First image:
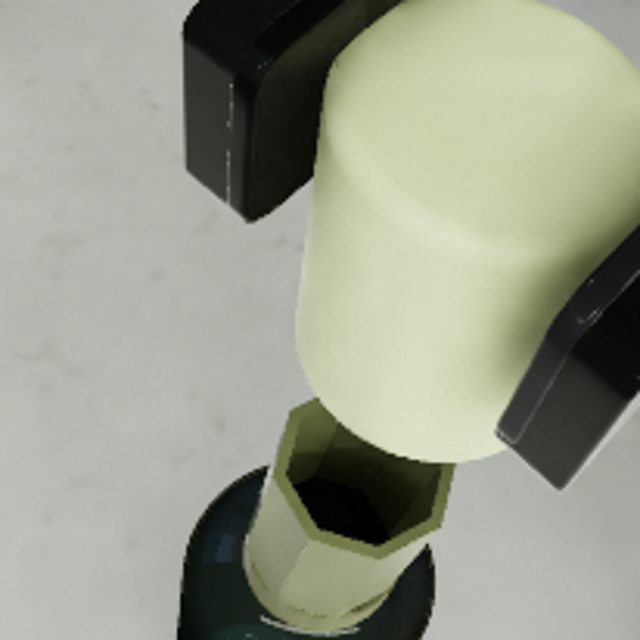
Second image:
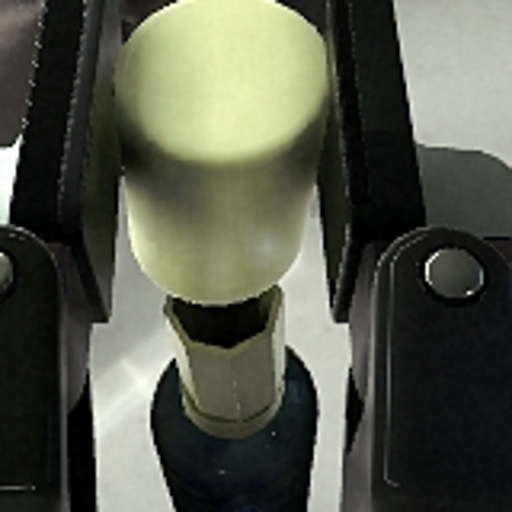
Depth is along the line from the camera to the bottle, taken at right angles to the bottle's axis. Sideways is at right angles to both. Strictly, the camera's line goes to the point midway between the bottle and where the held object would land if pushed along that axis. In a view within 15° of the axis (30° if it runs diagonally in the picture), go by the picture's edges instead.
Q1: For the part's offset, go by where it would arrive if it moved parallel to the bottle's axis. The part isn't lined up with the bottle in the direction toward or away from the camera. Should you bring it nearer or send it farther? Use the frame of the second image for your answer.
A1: Farther

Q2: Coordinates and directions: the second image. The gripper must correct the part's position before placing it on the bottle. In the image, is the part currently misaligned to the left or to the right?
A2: To the right

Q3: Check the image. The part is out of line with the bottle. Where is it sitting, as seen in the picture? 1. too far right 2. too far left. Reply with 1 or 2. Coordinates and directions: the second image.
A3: 1

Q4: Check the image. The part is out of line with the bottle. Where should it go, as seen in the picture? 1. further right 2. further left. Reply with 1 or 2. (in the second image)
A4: 2

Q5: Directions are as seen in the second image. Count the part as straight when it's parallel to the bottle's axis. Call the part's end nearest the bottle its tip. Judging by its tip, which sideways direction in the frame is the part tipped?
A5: Left

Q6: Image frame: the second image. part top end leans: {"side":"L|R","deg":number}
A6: {"side":"R","deg":4}

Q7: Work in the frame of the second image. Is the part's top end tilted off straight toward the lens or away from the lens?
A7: Toward the lens, 2 degrees.
